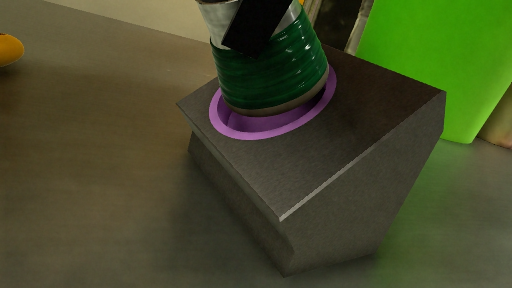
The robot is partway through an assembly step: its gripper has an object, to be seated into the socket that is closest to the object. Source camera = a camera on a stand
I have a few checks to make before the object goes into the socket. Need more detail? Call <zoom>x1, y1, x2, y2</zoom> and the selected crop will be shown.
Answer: <zoom>150, 0, 400, 250</zoom>
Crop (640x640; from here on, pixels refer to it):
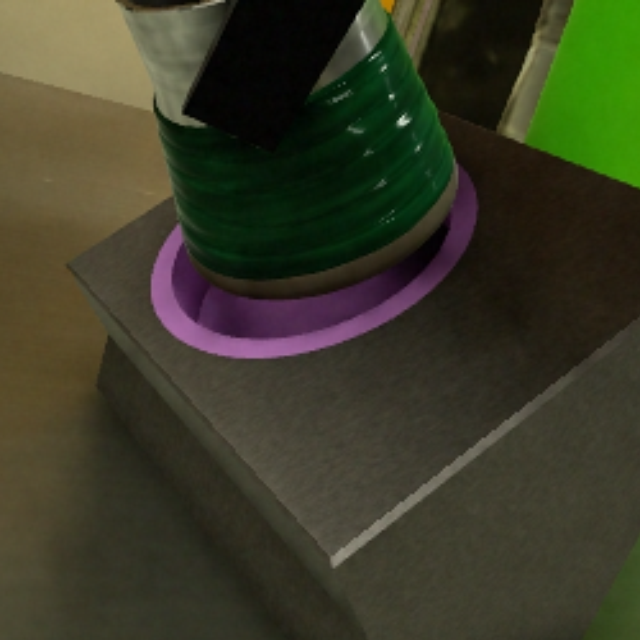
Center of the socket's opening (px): (306, 235)
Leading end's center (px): (318, 206)
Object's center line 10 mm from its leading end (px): (305, 166)
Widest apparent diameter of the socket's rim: 294 px
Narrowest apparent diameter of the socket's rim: 167 px
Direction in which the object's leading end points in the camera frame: [0.30, 0.68, 0.67]
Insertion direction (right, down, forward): [0.32, 0.67, 0.67]
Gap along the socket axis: 3 mm
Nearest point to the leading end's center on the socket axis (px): (302, 224)
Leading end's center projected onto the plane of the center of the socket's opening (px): (322, 216)
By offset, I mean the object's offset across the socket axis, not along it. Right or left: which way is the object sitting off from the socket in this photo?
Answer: right
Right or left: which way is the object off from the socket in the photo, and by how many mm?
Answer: Right, 4 mm
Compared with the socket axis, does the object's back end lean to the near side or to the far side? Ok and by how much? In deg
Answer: 0°
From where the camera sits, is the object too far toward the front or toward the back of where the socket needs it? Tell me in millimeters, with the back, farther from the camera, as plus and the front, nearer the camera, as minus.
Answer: +4 mm
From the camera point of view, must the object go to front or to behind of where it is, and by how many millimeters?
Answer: To front, 4 mm
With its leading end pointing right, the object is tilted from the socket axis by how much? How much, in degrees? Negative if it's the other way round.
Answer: -1
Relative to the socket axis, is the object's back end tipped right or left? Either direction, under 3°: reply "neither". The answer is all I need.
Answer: neither
